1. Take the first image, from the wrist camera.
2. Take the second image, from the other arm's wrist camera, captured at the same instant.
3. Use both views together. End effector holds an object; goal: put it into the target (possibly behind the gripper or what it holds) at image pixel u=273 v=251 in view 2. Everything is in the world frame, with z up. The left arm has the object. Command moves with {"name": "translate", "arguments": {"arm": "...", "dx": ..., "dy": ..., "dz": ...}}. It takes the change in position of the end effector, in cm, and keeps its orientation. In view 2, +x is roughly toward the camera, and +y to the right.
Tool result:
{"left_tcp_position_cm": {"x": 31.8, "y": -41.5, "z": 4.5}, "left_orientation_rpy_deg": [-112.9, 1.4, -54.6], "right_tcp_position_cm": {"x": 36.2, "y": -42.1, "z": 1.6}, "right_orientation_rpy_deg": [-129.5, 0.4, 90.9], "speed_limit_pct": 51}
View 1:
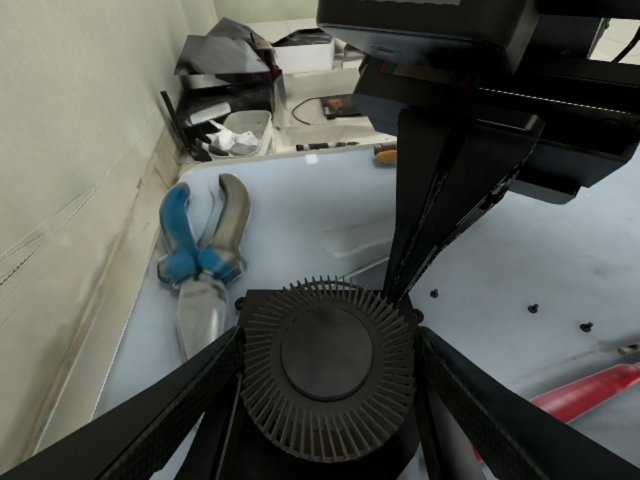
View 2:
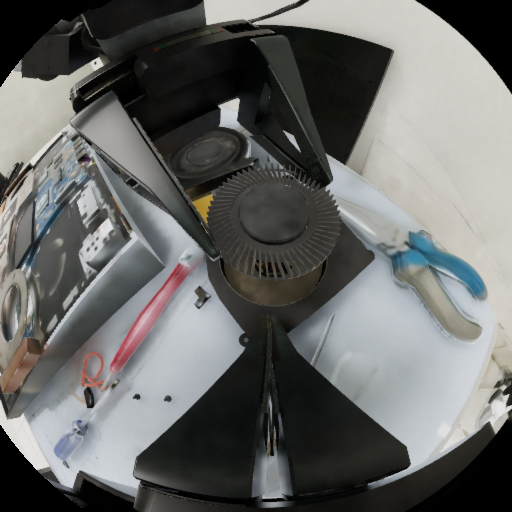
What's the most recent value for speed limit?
51%
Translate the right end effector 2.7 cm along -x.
{"name": "translate", "arguments": {"arm": "right", "dx": -2.7, "dy": 0.0, "dz": 0.0}}
